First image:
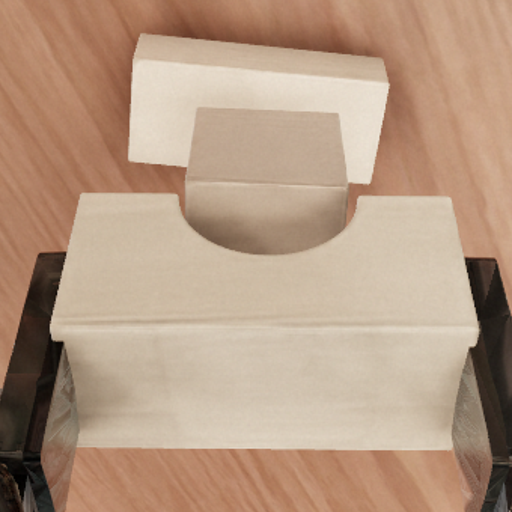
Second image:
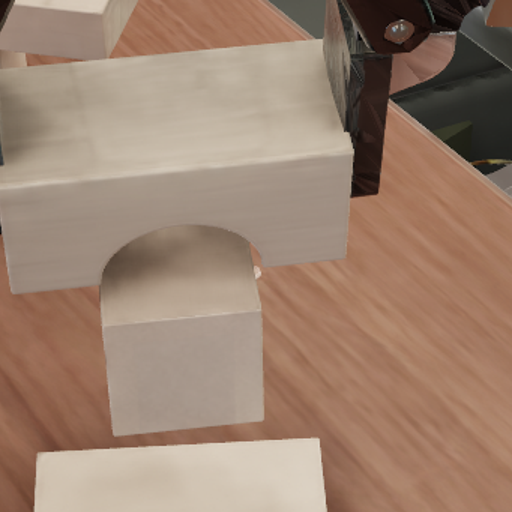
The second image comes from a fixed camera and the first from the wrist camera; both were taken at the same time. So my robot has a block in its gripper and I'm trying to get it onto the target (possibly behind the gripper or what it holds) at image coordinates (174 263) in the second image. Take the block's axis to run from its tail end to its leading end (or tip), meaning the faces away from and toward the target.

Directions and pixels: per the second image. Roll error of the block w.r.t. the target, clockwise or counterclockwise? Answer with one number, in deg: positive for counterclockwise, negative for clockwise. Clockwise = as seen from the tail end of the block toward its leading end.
1
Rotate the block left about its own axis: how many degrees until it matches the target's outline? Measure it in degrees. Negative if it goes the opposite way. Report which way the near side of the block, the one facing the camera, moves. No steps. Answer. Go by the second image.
1
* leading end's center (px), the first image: x=265, y=255
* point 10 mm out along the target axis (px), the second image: x=172, y=221
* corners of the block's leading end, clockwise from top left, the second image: x=1, y=179, x=319, y=147, x=347, y=260, x=11, y=297
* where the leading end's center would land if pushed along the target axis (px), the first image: x=265, y=233
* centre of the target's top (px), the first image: x=263, y=255
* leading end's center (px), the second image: x=171, y=219
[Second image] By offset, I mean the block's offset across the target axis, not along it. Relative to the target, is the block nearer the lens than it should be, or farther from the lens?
Farther
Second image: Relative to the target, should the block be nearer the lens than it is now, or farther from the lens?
Nearer
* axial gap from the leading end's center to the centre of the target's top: 6.7 mm
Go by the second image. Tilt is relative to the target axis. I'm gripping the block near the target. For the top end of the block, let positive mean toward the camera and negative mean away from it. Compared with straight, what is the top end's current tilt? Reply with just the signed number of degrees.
9
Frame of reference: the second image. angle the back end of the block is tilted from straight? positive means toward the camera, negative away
+9°
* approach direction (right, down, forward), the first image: [0.00, -0.47, 0.88]
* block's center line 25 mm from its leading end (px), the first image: x=264, y=372
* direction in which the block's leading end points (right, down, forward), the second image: [-0.02, 0.65, 0.76]
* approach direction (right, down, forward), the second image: [0.01, 0.76, 0.65]
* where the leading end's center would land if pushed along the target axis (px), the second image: x=173, y=247
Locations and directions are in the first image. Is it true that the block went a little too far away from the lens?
No
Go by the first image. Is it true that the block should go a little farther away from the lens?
Yes
